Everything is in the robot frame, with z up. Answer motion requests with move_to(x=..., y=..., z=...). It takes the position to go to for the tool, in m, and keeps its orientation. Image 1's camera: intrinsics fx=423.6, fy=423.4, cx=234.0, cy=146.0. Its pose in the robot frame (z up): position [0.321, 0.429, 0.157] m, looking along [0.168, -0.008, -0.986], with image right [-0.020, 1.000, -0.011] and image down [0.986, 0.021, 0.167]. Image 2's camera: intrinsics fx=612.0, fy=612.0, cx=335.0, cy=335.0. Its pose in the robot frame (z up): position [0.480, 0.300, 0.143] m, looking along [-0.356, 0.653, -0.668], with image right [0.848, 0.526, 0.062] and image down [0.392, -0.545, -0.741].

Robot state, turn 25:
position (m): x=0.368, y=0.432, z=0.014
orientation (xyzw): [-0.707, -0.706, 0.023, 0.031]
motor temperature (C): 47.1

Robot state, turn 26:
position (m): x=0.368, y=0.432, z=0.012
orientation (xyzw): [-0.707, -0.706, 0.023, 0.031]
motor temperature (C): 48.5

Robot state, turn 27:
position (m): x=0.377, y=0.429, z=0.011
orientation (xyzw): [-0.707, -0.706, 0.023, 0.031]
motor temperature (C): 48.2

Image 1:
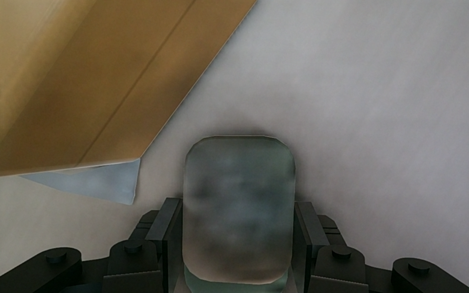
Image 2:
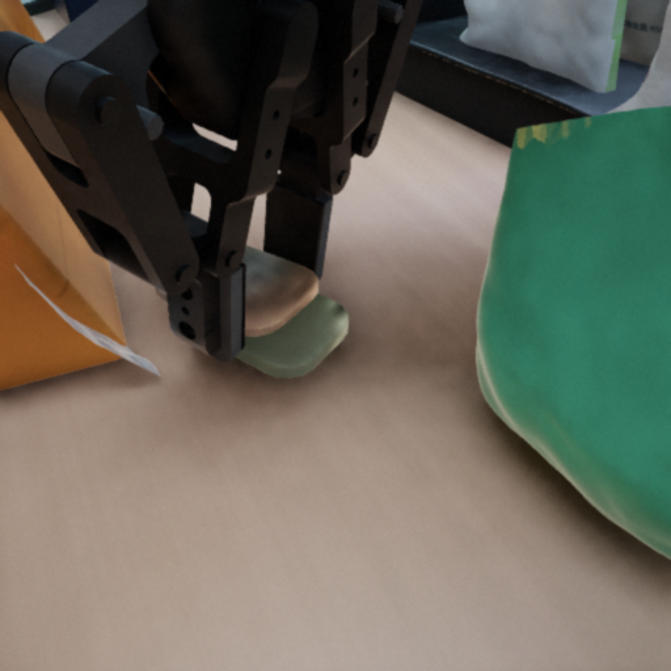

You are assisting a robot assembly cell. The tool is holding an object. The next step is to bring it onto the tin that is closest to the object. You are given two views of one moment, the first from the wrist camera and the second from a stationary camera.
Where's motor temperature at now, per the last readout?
48.2 C

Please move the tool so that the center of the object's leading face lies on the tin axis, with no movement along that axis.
move_to(x=0.390, y=0.429, z=0.011)

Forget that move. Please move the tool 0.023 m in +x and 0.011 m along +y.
move_to(x=0.400, y=0.440, z=0.011)
